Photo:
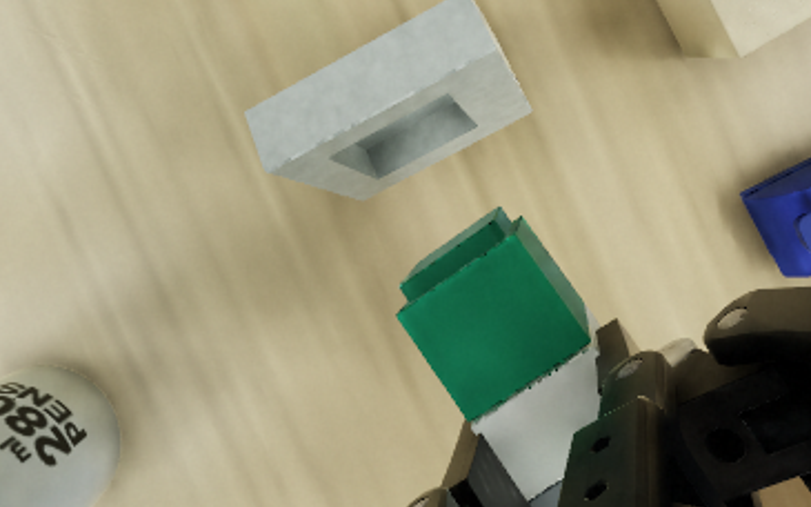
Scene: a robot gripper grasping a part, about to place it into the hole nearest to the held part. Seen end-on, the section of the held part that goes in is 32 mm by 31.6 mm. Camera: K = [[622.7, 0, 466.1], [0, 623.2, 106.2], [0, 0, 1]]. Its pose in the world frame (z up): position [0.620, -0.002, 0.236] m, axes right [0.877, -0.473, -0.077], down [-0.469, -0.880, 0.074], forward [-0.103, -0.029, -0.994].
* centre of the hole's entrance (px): (409, 141)
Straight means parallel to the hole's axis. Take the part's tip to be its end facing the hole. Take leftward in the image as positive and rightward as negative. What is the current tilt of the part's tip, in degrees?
11°
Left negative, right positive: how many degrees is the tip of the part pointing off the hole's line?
-11°
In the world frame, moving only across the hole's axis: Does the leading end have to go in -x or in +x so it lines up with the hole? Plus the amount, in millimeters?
2.8 mm -x
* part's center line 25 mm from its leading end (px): (513, 331)
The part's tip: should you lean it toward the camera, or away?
away
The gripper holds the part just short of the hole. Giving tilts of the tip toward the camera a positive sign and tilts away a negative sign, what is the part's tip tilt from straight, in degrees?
+14°
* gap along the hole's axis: 33.1 mm
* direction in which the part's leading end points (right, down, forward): [-0.58, -0.81, 0.09]
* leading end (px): (452, 242)
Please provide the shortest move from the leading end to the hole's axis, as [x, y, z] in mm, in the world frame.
[-2.8, -5.1, -12.7]
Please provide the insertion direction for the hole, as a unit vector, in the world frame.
[0.00, 0.93, -0.37]
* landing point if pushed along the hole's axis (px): (400, 124)
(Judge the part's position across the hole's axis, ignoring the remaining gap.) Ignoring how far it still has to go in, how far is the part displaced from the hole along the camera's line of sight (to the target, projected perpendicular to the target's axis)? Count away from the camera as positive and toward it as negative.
-14.0 mm
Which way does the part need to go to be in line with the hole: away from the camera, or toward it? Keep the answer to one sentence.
It needs to go away from the camera.
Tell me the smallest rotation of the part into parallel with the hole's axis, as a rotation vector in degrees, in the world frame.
[-16, -3, -7]
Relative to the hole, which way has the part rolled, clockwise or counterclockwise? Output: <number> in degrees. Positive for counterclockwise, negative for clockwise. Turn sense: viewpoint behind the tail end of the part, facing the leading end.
1
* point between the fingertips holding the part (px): (566, 405)
